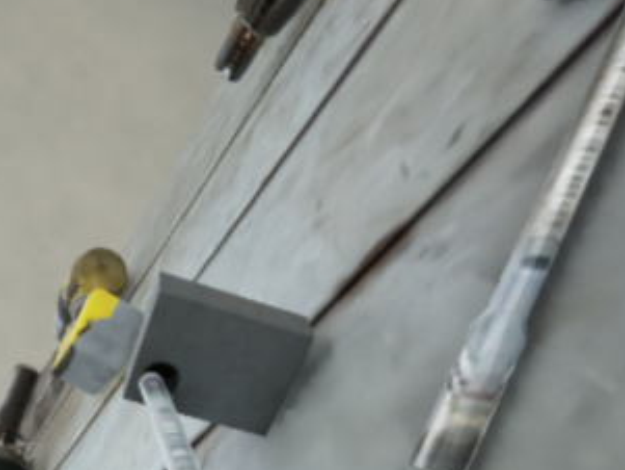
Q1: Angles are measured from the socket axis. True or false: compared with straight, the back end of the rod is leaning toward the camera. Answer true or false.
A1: true
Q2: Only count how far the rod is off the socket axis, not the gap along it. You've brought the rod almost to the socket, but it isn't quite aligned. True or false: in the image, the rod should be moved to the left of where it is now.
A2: False
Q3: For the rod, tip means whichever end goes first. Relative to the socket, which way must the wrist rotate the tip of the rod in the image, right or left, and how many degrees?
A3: Right, 9 degrees
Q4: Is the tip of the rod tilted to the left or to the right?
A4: The tip is tilted to the left.
